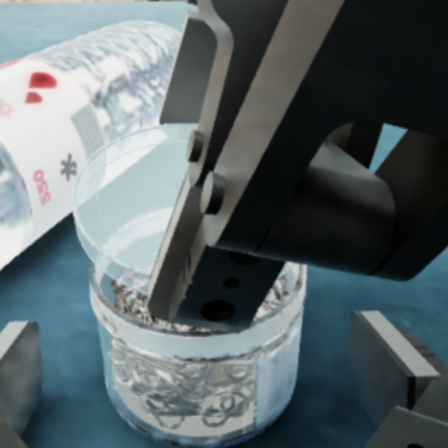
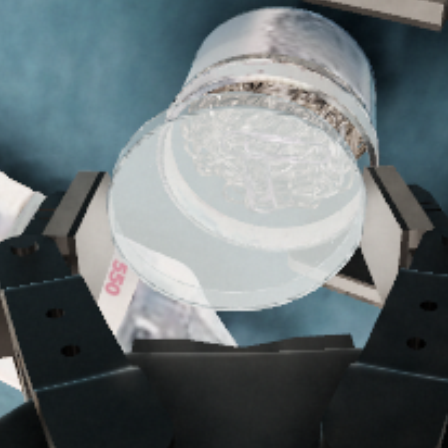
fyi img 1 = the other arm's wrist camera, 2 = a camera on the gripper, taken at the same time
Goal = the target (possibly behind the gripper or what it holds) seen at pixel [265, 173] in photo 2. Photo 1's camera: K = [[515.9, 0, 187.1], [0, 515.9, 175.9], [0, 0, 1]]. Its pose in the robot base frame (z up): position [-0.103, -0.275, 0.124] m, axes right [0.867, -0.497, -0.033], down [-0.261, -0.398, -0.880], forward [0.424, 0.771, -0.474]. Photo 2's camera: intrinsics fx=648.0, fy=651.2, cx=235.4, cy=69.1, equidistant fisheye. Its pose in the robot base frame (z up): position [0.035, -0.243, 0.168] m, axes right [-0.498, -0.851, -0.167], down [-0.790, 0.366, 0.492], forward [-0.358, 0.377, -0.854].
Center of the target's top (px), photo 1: (196, 257)
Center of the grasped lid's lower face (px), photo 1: (192, 208)
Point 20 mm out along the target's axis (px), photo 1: (195, 192)
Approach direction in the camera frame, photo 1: [0.03, 0.88, 0.47]
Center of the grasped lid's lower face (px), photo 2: (236, 203)
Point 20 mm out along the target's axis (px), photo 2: (254, 226)
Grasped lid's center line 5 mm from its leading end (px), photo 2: (236, 216)
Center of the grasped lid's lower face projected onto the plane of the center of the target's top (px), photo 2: (244, 173)
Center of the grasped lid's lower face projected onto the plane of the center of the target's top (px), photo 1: (193, 244)
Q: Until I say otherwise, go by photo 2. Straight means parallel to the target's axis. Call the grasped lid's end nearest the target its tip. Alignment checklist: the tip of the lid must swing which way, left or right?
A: right
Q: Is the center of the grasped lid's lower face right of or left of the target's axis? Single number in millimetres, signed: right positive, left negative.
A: -5.3
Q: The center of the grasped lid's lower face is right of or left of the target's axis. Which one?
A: Left
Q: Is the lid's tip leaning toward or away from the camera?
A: It's leaning away from the camera.
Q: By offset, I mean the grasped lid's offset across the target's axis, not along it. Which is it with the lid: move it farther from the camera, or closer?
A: Move it closer to the camera, 1.7 mm.
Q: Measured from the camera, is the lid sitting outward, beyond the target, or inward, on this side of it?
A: Outward
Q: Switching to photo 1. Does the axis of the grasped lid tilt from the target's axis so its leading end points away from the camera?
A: Yes
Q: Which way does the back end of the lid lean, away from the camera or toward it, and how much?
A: Toward the camera, 10.6 degrees.
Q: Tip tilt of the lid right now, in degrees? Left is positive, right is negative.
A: +3.8°
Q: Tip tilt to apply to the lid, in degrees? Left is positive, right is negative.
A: -3.8°
